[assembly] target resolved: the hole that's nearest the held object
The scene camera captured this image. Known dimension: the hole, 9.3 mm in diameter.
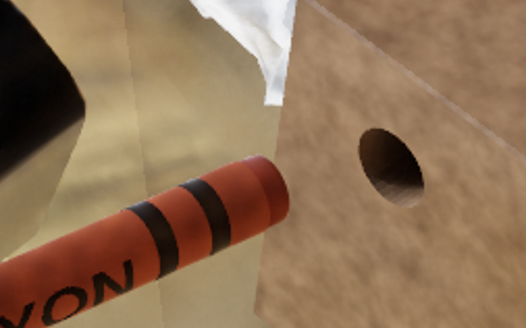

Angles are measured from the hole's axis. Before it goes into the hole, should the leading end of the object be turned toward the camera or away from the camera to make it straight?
away
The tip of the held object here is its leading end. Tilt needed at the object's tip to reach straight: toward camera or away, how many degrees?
Away, 6°
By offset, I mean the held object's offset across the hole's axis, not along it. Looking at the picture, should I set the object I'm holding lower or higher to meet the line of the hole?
lower
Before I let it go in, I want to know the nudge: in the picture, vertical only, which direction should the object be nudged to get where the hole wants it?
Down
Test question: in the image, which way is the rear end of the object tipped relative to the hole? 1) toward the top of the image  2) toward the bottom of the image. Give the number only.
1
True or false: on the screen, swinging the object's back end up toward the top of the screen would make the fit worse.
True
